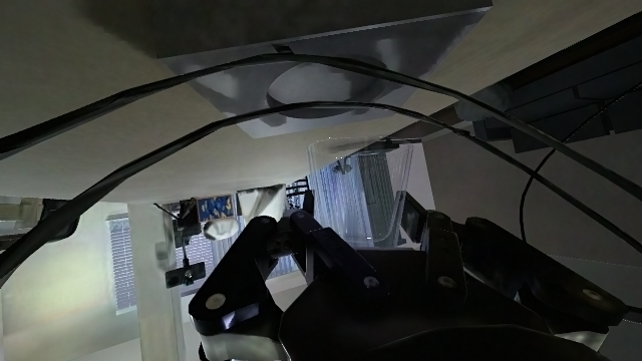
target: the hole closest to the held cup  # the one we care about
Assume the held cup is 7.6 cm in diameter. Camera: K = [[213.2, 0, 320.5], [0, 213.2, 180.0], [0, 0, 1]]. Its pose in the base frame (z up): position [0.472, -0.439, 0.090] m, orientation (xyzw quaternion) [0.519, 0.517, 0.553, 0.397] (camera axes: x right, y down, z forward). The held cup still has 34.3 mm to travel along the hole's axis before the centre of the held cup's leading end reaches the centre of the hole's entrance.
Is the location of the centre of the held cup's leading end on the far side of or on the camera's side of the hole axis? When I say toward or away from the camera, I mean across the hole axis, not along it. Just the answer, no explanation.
Far side

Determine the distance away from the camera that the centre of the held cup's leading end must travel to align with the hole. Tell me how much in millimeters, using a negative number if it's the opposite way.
-24.0

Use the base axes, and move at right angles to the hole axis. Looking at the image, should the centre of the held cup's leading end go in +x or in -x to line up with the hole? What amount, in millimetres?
18.6 mm -x

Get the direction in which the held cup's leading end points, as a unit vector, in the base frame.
[-0.03, 0.19, -0.98]
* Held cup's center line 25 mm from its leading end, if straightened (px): [363, 182]
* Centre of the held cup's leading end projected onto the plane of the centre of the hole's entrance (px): [349, 104]
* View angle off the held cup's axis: 77°
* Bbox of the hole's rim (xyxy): [266, 54, 389, 118]
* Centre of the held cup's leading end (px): [357, 149]

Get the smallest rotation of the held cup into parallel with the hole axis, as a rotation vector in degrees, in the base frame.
[-11, -2, 0]
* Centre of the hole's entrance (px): [327, 95]

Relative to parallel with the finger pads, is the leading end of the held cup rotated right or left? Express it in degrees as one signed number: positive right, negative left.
1
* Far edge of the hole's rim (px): [333, 115]

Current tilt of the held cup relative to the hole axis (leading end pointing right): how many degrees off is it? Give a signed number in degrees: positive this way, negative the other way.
11

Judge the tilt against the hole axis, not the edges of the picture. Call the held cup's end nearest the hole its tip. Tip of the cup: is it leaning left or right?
Right.

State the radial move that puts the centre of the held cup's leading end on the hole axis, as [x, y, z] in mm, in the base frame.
[-18.6, -20.4, 0.0]
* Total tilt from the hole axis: 11°
